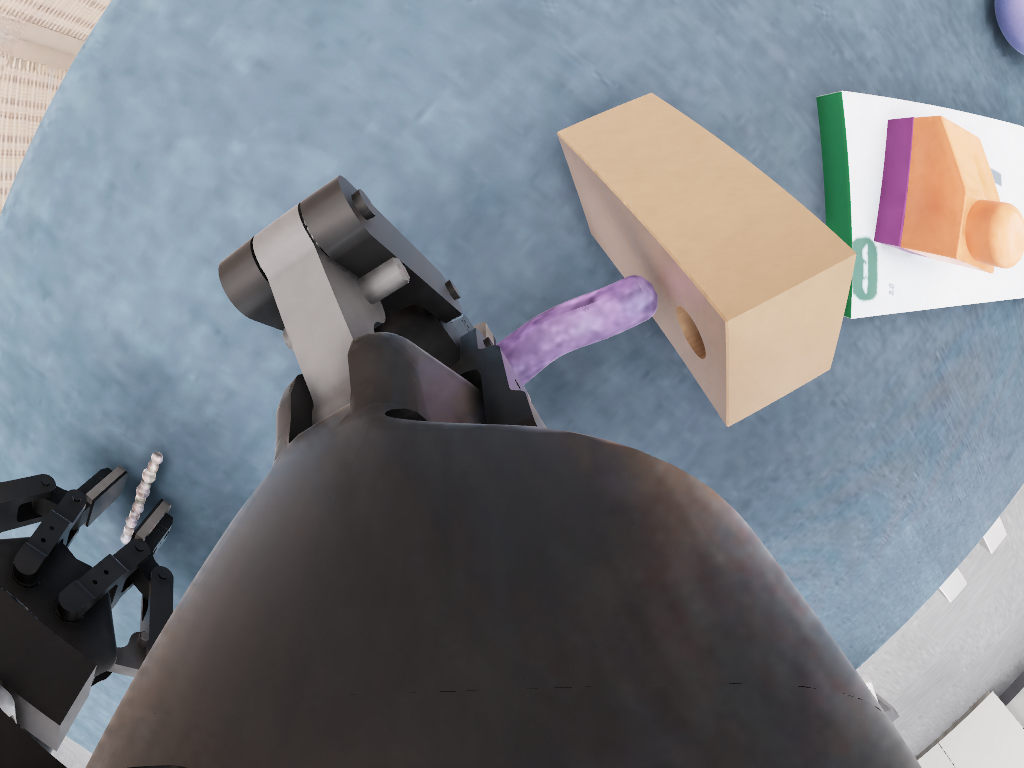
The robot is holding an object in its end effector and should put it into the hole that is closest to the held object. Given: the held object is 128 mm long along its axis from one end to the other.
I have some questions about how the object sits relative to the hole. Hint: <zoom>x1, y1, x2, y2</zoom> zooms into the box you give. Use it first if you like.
<zoom>490, 160, 740, 410</zoom>
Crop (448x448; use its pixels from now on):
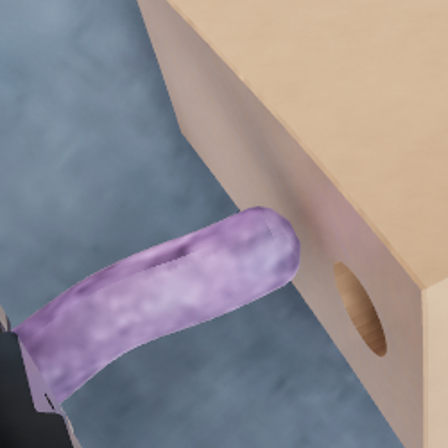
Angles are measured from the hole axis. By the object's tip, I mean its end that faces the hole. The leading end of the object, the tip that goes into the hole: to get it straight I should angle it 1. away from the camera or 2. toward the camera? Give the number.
1
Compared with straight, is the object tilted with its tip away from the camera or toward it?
It's tilted with its tip toward the camera.
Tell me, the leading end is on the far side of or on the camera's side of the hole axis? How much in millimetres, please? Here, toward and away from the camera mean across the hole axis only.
far side, 6.3 mm
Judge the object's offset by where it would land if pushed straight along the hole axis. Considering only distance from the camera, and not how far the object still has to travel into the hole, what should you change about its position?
Move it closer to the camera
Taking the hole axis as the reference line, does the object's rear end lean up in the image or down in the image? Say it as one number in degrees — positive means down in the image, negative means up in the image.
-3
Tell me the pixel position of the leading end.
[296, 235]
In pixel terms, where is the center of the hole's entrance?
[359, 309]
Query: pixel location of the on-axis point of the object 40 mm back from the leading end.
[87, 326]
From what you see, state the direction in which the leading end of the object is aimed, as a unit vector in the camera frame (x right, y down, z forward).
[0.88, -0.38, -0.28]
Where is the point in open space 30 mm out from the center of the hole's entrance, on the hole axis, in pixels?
[199, 390]
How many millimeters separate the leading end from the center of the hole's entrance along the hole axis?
2.5 mm
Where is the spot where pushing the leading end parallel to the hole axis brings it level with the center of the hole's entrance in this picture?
[309, 229]
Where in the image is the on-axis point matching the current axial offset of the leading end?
[346, 315]
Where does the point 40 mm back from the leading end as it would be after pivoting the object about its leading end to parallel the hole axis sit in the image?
[87, 338]
